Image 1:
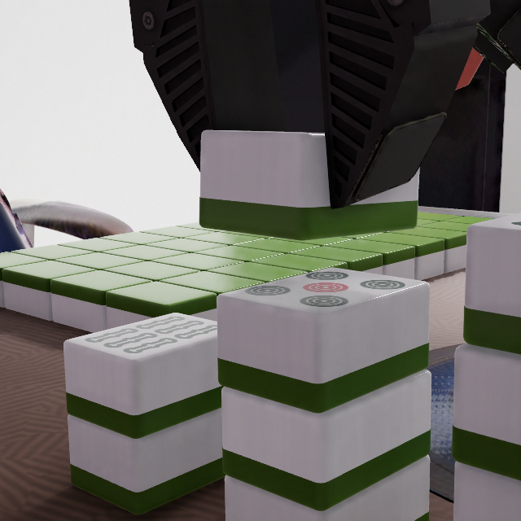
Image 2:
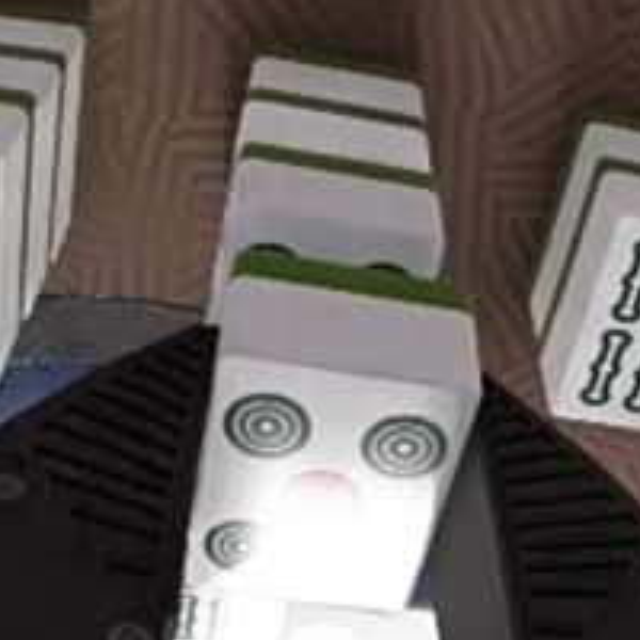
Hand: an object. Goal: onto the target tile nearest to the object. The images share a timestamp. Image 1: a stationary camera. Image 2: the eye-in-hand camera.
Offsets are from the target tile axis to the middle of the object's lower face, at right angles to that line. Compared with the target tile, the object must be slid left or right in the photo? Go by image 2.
Left

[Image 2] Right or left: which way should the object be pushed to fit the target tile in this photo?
It should be pushed to the left.

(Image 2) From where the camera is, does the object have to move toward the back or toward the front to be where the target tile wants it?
back

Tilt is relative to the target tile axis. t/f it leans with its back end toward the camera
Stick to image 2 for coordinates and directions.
false

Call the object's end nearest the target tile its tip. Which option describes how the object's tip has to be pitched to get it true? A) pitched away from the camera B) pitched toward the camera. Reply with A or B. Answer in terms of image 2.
A

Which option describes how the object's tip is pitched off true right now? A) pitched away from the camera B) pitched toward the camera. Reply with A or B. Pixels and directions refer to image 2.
B
